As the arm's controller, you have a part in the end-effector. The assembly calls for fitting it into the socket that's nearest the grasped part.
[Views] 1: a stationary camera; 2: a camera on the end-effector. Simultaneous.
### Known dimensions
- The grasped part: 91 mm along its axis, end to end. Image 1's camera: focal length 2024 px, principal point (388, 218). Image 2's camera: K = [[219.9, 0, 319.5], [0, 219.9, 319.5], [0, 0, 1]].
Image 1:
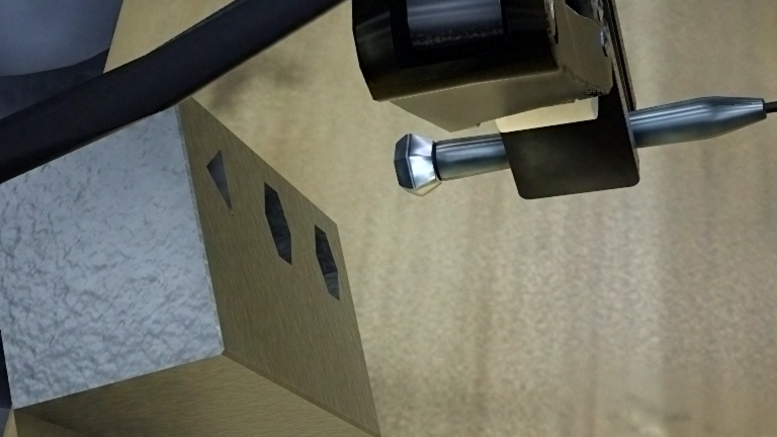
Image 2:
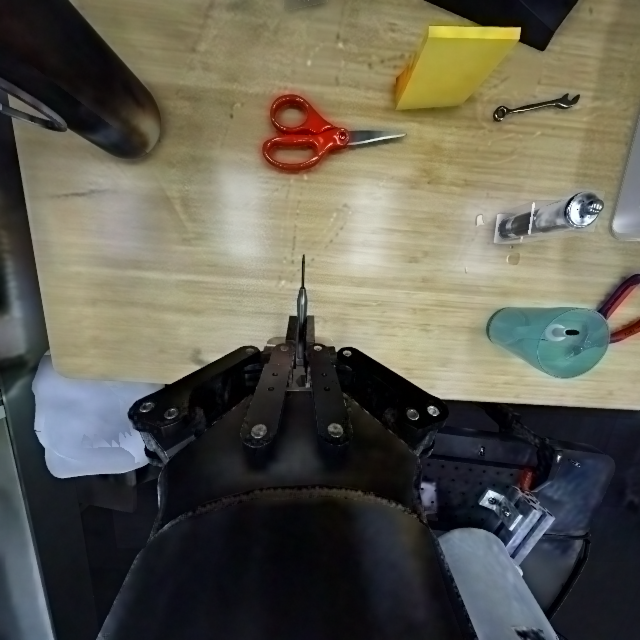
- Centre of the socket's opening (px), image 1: (278, 223)
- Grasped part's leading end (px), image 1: (399, 167)
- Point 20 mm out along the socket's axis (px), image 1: (377, 196)
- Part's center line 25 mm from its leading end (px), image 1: (529, 146)
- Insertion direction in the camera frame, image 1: [-0.95, 0.26, 0.18]
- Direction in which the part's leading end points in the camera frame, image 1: [-0.95, 0.15, 0.27]
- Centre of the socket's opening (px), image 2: (304, 380)
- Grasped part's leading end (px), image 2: (300, 363)
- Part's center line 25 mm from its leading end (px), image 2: (301, 339)
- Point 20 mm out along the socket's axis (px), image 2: (301, 364)
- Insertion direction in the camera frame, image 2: [0.08, 0.85, 0.51]
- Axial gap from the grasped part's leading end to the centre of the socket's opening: 26.1 mm
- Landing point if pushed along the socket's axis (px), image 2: (304, 385)
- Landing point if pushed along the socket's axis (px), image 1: (268, 204)
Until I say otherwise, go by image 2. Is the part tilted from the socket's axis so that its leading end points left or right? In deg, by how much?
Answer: 8° left
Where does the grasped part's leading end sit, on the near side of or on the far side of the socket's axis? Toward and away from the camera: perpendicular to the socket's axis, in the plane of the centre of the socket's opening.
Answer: Near side
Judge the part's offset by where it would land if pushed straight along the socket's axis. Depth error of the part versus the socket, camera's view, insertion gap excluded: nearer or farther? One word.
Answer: nearer
